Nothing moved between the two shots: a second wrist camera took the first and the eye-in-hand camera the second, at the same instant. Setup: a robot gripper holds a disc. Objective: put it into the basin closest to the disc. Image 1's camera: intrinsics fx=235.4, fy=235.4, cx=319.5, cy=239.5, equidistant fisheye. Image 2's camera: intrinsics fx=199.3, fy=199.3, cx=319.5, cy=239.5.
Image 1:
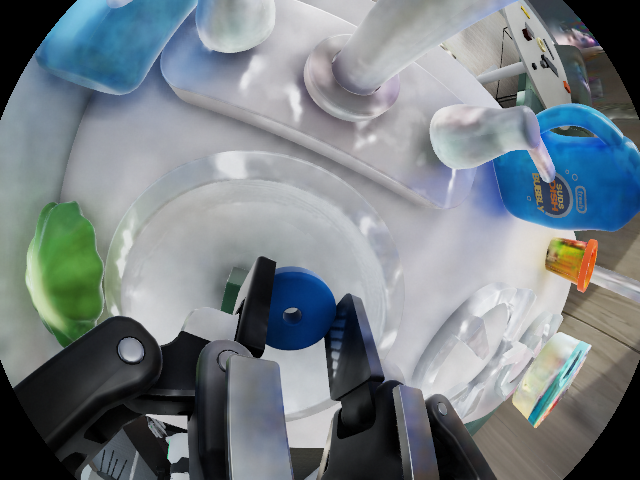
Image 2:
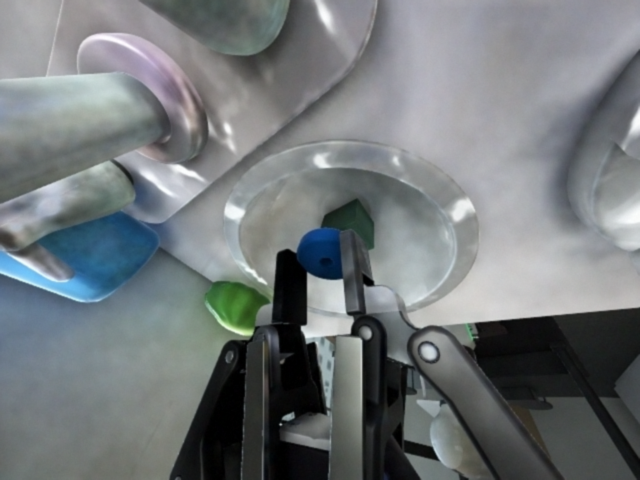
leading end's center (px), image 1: (289, 304)
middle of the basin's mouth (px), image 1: (252, 332)
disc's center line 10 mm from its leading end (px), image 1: (292, 316)
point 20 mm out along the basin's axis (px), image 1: (251, 358)
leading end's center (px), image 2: (329, 249)
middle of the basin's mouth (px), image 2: (338, 265)
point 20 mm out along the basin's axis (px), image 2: (335, 290)
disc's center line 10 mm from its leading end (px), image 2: (326, 262)
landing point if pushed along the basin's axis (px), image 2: (331, 238)
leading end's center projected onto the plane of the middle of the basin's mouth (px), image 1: (287, 295)

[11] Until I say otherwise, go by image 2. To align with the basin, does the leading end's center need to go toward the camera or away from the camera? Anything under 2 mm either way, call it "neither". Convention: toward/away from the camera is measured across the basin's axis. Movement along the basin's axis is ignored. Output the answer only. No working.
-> away

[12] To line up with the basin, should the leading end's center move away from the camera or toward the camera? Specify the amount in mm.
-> 25.5 mm away

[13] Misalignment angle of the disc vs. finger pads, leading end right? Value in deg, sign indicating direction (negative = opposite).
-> 2

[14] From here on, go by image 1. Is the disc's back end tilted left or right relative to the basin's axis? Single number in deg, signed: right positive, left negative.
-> -1
